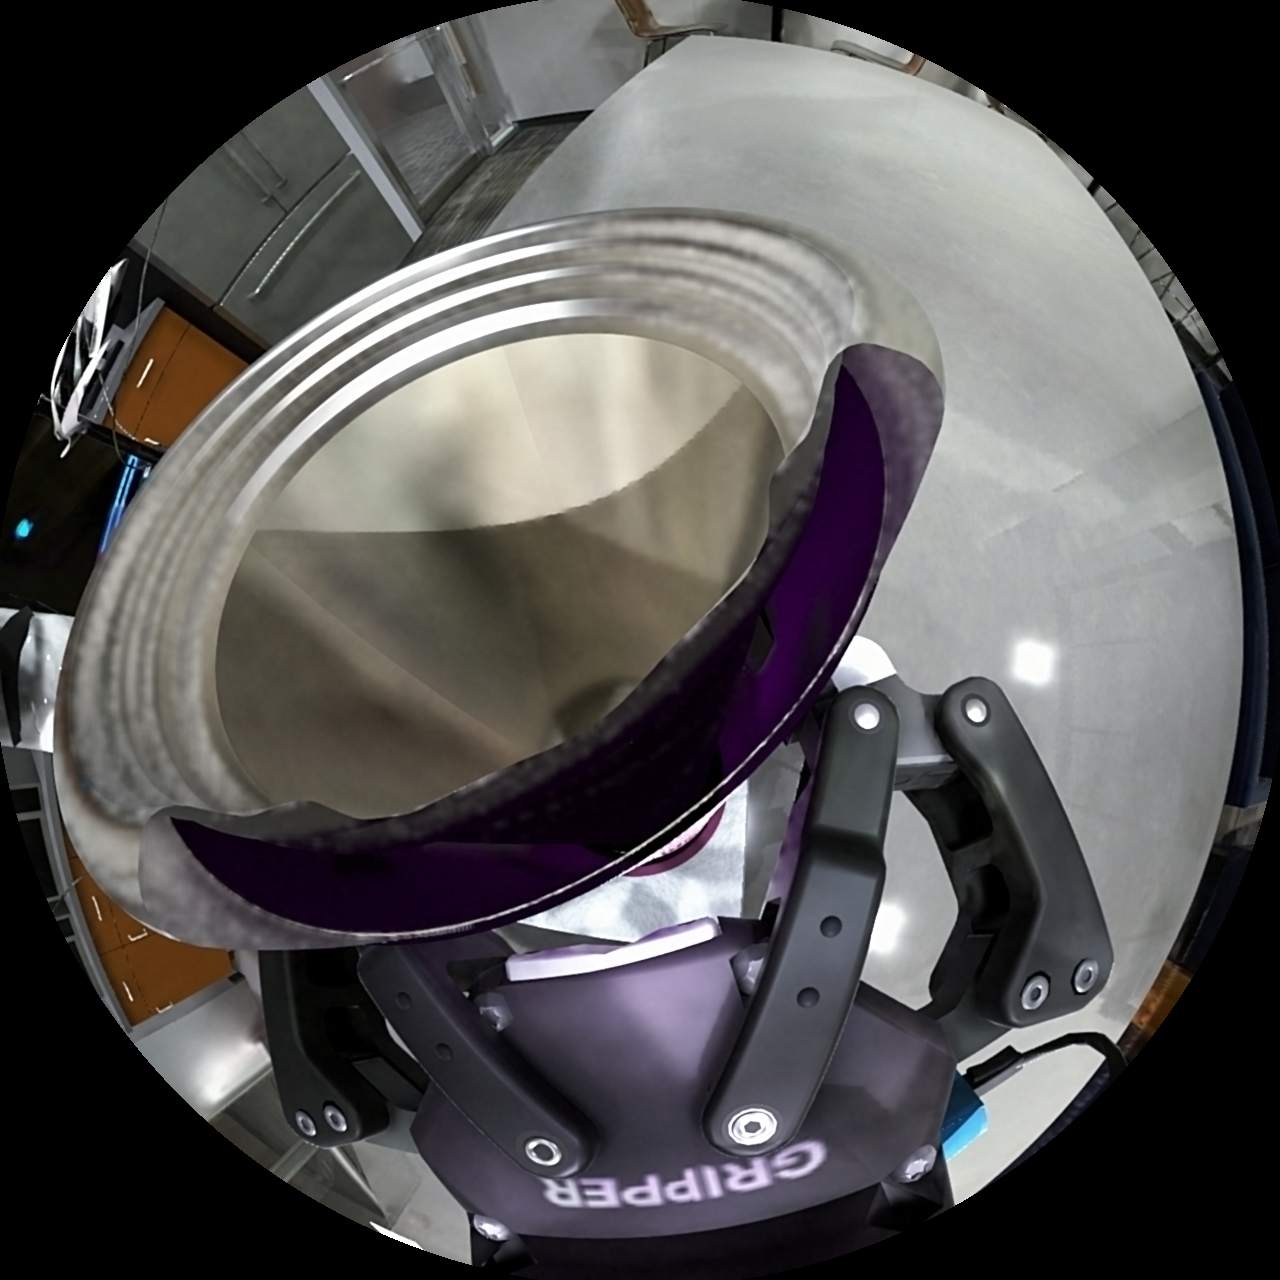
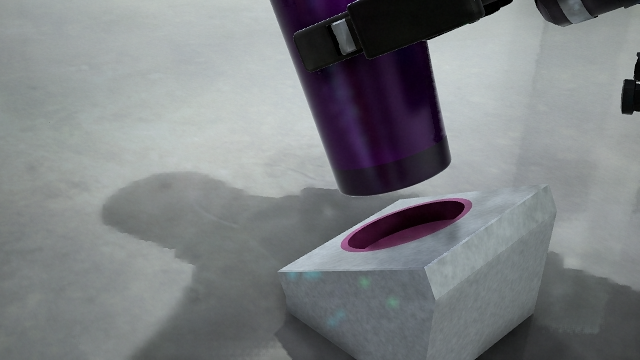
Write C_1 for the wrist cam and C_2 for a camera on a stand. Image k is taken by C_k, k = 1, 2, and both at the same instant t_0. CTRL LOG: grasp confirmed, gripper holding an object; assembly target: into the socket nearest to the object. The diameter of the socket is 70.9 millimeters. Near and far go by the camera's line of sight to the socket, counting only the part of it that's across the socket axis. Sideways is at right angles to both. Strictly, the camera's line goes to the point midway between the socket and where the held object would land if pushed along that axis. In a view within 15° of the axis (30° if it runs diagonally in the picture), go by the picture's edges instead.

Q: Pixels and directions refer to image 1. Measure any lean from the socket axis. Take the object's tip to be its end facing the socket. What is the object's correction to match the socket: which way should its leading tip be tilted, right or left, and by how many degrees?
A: Left, 3 degrees

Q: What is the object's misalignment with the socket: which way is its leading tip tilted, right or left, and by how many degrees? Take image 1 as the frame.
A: Right, 3 degrees
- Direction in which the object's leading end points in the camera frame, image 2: [0.28, 0.93, 0.23]
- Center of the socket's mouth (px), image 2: (405, 223)
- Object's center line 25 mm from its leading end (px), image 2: (383, 135)
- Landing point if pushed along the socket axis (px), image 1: (641, 790)

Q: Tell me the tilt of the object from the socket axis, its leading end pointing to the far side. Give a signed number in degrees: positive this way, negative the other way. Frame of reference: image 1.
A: +4
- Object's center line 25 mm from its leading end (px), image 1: (621, 756)

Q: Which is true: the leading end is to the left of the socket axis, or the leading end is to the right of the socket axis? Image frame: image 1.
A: Right

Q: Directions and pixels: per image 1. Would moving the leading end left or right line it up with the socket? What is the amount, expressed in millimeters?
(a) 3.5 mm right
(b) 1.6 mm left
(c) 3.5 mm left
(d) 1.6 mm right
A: b
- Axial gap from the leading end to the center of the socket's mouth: 28.4 mm
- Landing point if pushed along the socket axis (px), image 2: (410, 221)
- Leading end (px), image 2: (395, 176)
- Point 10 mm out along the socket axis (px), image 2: (400, 208)

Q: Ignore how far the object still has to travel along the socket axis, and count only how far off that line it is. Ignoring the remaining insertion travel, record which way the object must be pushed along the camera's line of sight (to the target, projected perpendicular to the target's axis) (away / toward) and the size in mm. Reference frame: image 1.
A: Away, 2.9 mm

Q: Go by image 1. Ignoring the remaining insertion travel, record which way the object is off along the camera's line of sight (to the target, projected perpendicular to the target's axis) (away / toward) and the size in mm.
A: Toward, 2.9 mm
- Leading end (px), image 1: (632, 772)
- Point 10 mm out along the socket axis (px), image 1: (632, 780)
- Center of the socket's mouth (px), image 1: (635, 786)
